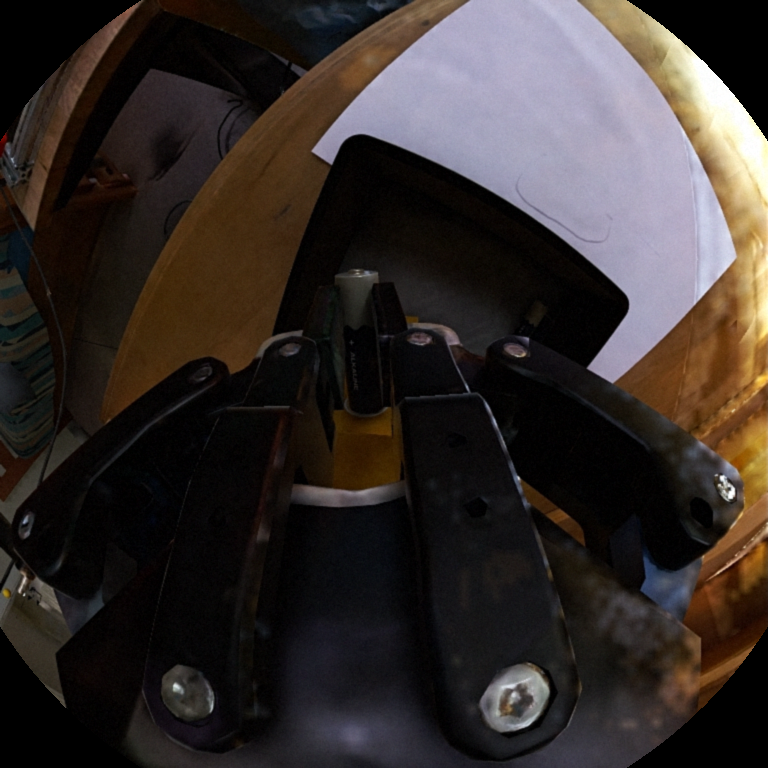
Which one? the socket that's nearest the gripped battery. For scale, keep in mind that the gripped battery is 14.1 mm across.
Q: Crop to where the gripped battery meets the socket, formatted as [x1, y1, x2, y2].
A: [250, 260, 450, 460]
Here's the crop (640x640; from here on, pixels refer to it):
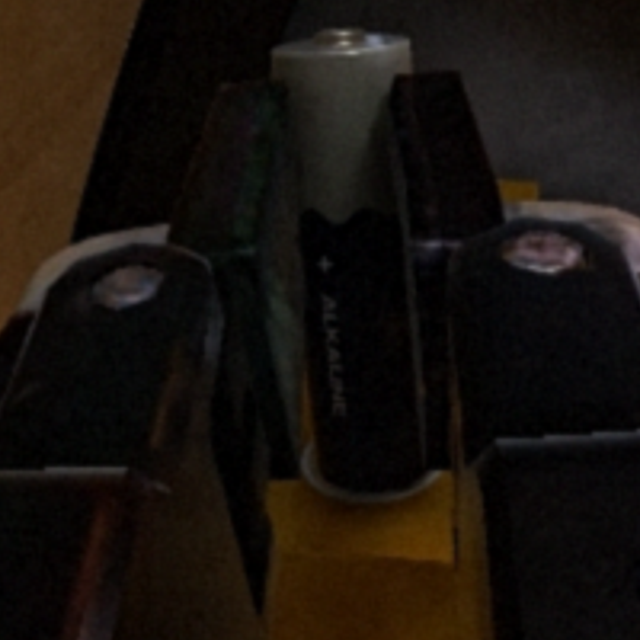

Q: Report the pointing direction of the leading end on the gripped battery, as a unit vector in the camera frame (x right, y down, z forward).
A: [0.05, 0.89, 0.45]

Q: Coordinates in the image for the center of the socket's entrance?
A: [373, 456]

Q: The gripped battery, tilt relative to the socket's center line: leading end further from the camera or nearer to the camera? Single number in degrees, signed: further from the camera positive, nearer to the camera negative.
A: -7

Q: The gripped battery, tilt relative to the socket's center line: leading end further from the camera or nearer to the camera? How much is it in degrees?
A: nearer, 7°

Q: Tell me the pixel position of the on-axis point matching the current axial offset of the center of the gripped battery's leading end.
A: [372, 439]

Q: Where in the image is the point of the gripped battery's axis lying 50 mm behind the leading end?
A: [339, 34]

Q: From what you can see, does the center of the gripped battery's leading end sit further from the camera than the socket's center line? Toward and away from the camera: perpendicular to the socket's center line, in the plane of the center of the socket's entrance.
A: no

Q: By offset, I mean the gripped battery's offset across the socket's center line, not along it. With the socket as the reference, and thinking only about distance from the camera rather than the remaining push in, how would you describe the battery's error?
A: Closer to the camera than the target

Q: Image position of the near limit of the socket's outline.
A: [377, 498]

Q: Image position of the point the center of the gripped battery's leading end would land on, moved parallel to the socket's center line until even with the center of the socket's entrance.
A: [376, 480]

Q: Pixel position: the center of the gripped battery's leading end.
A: [374, 463]
